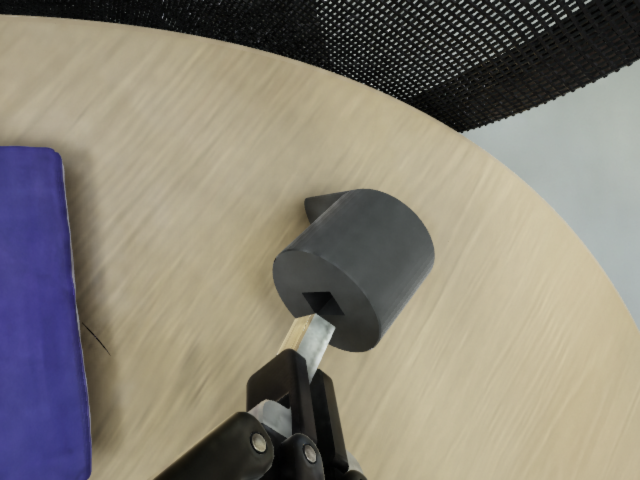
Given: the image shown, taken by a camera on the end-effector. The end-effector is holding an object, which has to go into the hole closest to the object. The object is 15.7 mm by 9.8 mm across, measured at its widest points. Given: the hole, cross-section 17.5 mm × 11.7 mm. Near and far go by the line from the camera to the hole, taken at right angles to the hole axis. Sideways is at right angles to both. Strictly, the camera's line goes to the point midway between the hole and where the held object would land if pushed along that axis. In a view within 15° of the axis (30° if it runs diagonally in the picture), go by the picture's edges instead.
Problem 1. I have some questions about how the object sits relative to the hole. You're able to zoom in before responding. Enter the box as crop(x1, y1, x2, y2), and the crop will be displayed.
crop(280, 260, 380, 360)
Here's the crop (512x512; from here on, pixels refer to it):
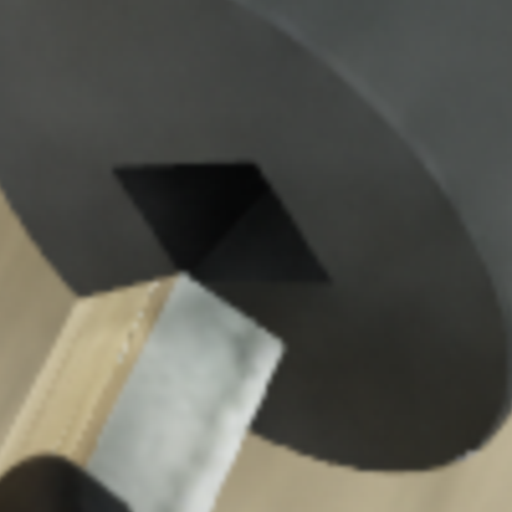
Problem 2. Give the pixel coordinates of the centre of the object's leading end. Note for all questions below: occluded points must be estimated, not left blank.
(180, 317)
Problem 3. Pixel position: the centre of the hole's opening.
(218, 223)
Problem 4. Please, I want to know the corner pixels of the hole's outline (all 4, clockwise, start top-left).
(109, 166), (258, 161), (333, 283), (182, 280)
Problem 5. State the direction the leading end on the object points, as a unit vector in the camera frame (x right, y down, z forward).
[0.40, -0.76, 0.51]
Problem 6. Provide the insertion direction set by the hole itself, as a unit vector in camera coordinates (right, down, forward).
[0.58, -0.56, 0.59]
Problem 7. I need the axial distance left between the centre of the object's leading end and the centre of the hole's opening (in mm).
8.3 mm
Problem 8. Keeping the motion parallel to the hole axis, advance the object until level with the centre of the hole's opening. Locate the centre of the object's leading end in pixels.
(244, 245)
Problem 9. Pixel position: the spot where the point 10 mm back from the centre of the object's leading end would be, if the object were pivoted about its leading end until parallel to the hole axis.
(98, 410)
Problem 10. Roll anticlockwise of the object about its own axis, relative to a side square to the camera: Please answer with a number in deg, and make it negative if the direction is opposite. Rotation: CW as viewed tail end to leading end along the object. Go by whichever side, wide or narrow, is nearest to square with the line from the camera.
-24
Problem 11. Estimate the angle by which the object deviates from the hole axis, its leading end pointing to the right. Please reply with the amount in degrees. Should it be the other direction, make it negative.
-15
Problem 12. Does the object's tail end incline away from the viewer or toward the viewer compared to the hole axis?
away
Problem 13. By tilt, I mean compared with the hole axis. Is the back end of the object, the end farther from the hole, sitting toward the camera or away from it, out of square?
Away from it
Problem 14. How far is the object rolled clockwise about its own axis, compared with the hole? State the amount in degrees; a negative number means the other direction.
-12
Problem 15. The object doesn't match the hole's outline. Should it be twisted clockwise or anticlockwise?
clockwise
